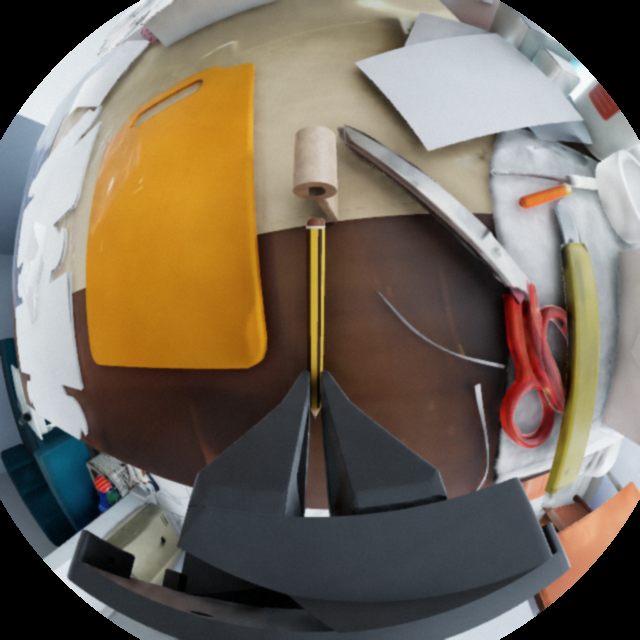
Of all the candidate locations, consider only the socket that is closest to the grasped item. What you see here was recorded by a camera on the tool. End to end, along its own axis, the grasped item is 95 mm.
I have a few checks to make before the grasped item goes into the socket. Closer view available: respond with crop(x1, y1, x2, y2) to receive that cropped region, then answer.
crop(220, 160, 360, 300)
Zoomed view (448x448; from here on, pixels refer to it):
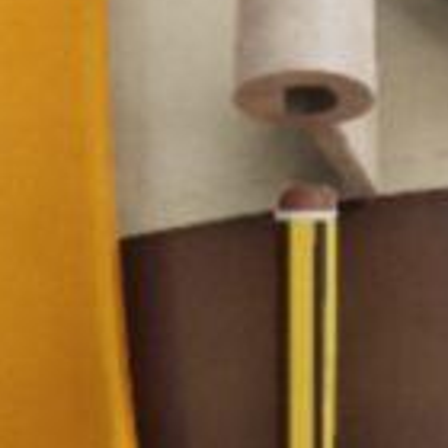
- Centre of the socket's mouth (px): [303, 100]
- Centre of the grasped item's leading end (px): [306, 185]
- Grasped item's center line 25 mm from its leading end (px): [304, 397]
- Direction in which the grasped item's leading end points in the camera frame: [0.01, -0.92, -0.39]
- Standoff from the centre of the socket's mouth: 8.4 mm
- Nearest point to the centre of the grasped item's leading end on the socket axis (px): [303, 170]
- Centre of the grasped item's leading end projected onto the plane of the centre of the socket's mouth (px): [306, 118]
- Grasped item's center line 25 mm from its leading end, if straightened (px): [306, 403]

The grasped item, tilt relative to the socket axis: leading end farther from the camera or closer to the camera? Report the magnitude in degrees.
Closer, 19°

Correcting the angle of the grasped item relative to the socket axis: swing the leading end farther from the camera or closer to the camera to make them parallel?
Farther

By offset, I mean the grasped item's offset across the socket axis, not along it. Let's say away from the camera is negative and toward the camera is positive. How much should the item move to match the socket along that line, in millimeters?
+5.0 mm
